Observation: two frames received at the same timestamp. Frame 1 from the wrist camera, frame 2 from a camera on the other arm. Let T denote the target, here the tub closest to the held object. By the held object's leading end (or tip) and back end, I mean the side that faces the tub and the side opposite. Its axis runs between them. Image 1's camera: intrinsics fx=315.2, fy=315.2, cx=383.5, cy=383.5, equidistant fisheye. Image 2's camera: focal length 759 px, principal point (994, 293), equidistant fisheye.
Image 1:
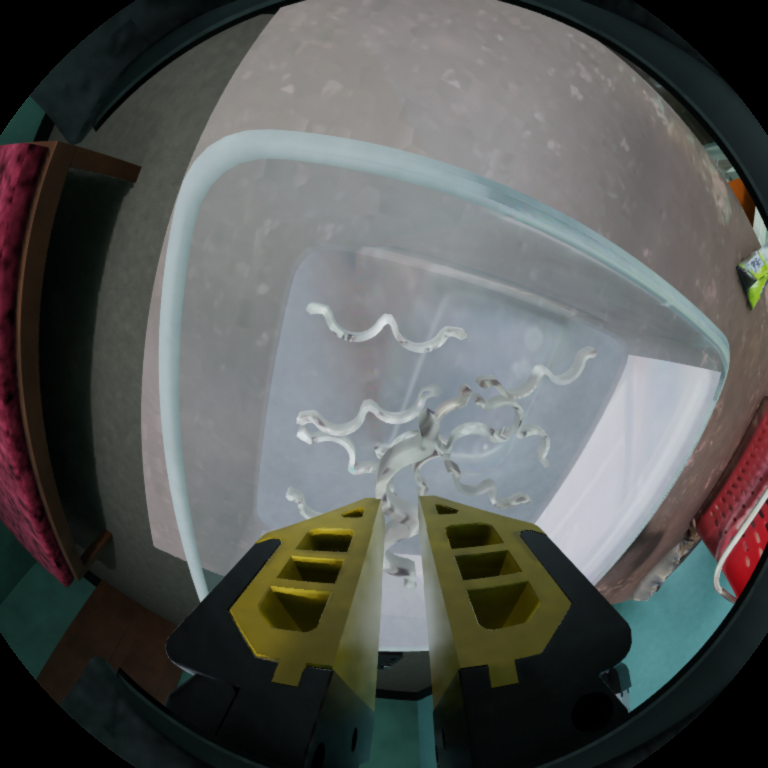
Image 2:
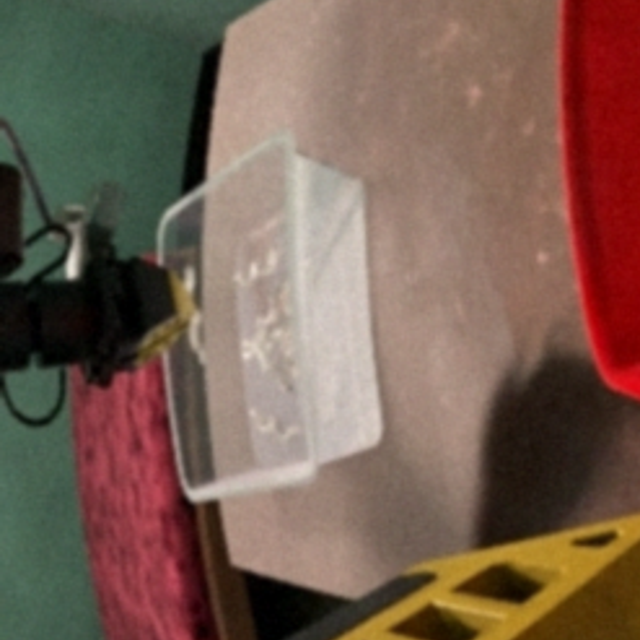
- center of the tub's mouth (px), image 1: (476, 545)
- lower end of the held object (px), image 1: (400, 511)
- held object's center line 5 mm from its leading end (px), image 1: (400, 522)
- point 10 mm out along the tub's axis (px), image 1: (483, 564)
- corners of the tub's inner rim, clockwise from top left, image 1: (201, 151), (732, 356), (542, 631), (217, 619)
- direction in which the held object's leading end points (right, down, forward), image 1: [0.01, -0.39, 0.92]
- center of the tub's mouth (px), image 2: (219, 329)
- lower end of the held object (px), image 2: (198, 317)
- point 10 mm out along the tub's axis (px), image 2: (209, 329)
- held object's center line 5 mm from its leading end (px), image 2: (193, 318)
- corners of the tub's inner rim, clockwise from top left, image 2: (160, 223), (286, 133), (316, 469), (187, 492)
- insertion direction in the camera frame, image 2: [0.05, 0.03, 1.00]
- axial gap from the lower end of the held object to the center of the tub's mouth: 1.0 mm
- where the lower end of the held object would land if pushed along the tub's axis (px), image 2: (199, 317)
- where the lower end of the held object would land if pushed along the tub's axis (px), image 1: (399, 509)
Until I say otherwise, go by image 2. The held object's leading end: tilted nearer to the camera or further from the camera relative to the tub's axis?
nearer
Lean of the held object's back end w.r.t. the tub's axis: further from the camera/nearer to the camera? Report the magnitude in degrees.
3 degrees further
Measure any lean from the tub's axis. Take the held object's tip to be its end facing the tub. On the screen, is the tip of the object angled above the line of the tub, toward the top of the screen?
Yes
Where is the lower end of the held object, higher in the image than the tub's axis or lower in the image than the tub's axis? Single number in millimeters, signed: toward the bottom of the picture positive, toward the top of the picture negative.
-8.6
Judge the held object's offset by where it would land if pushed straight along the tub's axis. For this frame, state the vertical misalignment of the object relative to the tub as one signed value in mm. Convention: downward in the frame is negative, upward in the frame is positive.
+8.6 mm
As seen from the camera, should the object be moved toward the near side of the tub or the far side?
near
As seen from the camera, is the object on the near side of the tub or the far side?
far
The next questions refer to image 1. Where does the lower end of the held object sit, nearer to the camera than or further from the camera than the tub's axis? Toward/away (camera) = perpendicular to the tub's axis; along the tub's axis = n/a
nearer
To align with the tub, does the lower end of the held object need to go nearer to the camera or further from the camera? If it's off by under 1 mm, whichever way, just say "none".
further
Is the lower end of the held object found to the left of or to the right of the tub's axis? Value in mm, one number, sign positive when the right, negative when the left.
-23.4
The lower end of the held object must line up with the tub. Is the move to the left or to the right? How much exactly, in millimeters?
23.4 mm right
